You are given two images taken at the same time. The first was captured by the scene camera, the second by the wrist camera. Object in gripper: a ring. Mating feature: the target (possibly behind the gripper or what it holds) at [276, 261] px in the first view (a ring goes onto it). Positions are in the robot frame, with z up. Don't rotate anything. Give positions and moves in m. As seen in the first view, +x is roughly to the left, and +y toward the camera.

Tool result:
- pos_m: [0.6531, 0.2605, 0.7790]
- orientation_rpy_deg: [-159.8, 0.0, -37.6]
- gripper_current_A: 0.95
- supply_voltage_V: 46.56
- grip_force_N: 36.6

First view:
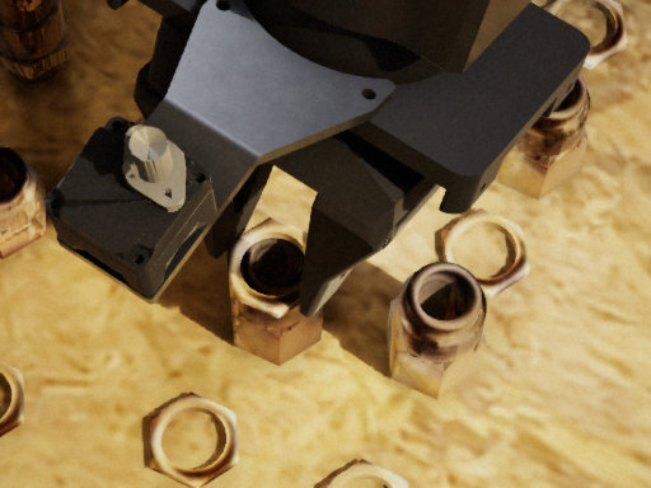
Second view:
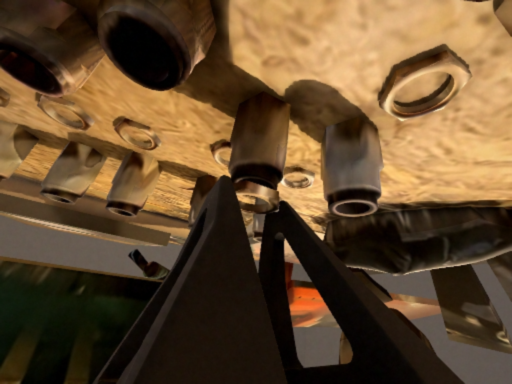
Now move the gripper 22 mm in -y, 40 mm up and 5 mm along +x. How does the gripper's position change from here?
[0.0050, -0.0220, 0.0400]
